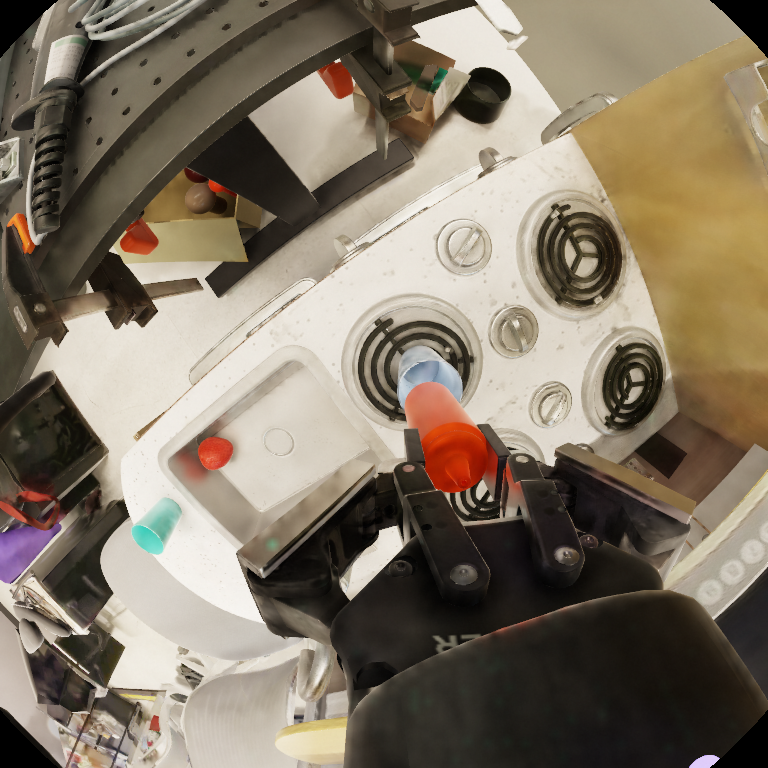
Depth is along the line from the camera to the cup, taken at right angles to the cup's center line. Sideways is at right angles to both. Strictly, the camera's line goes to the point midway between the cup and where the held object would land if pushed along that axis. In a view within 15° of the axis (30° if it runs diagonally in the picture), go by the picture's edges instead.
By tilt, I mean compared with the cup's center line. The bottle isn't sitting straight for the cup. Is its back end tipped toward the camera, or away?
Toward
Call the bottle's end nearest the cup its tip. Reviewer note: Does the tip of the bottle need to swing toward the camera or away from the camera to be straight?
The tip needs to swing 5.0° toward the camera.
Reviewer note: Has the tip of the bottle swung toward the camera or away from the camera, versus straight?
The tip has swung 5.0° away from the camera.
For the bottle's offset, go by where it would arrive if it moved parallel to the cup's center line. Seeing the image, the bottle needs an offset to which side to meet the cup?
The right
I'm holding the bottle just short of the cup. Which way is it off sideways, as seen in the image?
Left.
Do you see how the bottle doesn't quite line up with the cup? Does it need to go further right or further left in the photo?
It needs to go further right.
